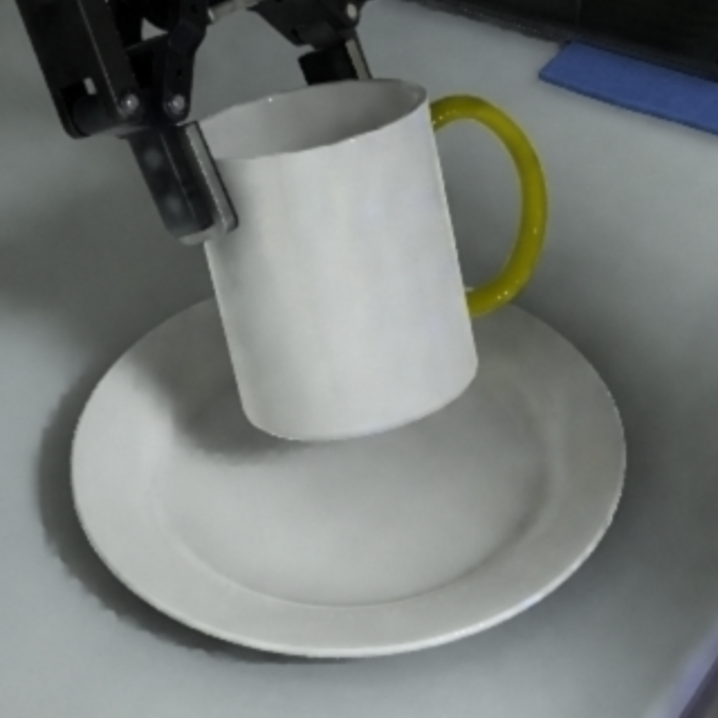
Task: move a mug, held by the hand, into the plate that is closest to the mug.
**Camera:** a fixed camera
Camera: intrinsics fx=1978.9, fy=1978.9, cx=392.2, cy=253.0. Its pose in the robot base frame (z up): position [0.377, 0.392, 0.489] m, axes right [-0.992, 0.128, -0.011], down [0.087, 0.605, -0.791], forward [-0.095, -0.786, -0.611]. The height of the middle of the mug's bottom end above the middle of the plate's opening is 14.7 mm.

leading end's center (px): x=361, y=390
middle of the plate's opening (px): x=348, y=439
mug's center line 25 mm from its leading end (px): x=347, y=323
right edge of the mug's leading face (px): x=475, y=368
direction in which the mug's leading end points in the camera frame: [0.19, 0.93, 0.32]
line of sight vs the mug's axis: 67.5°
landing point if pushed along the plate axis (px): x=362, y=422
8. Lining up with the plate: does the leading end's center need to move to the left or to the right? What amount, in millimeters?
left, 5 mm
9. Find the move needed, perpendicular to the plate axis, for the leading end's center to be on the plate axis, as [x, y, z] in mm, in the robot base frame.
[6.0, 7.6, 0.0]
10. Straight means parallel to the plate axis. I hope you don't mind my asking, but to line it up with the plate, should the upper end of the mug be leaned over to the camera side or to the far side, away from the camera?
Camera side
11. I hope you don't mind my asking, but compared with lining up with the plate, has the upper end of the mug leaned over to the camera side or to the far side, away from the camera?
Far side
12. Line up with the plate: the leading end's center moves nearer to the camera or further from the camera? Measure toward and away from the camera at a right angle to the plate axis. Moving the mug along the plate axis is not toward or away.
nearer
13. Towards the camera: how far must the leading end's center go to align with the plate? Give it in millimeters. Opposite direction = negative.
8
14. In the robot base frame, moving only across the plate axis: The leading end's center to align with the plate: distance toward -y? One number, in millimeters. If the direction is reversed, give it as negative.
-8
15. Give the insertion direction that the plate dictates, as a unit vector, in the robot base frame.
[0.00, 0.00, -1.00]
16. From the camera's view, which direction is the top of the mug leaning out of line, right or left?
Left
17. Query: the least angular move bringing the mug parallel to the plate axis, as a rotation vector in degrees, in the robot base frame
[-19, -8, 0]
